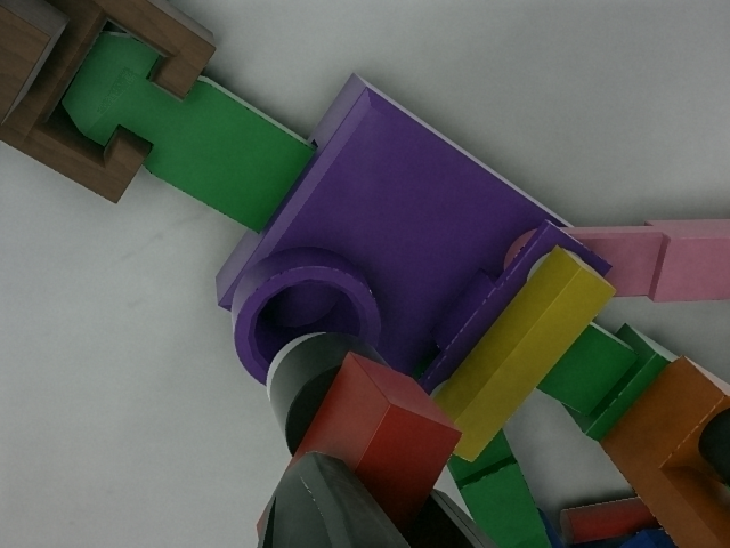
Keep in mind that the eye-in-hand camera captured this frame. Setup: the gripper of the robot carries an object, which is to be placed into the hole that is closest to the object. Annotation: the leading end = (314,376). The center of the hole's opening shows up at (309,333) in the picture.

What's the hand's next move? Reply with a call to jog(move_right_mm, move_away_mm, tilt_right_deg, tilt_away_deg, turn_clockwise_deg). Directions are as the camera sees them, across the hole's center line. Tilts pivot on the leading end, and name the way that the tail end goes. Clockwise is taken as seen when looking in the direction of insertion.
jog(1.5, -0.5, -7, 9, 0)

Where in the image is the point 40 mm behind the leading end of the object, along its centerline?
(371,469)

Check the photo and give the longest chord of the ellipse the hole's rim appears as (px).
117 px

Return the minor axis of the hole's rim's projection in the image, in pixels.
98 px

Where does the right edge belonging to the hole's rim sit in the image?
(365,317)

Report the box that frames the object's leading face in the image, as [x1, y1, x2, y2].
[266, 330, 360, 421]

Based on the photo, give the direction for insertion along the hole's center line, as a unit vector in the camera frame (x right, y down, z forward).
[-0.21, -0.43, 0.88]

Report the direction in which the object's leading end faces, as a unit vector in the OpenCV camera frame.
[-0.29, -0.25, 0.92]

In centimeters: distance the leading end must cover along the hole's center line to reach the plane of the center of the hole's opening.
1.65 cm

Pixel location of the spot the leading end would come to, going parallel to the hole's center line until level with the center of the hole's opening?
(303,337)

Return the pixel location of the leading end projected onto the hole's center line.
(320,372)

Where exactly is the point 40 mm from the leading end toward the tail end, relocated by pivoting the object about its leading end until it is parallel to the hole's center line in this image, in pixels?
(350,509)
